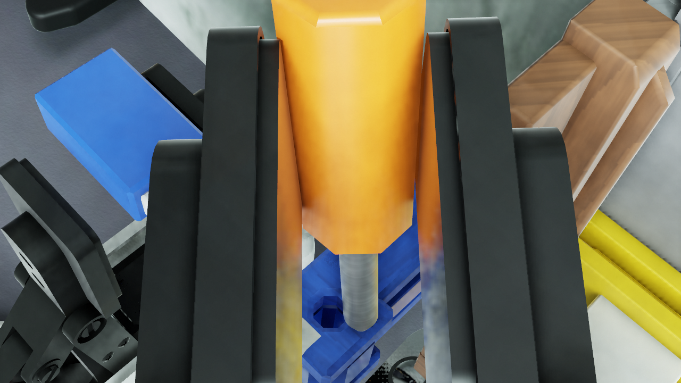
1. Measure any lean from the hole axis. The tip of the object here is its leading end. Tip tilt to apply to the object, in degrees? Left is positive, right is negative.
+7°
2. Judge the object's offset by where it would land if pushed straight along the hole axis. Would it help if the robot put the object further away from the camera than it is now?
Yes
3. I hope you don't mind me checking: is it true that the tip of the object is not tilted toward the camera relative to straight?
No
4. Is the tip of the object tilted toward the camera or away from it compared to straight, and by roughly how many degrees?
Toward the camera, 4°
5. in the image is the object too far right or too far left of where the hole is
too far right
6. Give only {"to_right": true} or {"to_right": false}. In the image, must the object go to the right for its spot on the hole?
{"to_right": false}
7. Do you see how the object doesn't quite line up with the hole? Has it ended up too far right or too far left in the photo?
It's ended up too far right.
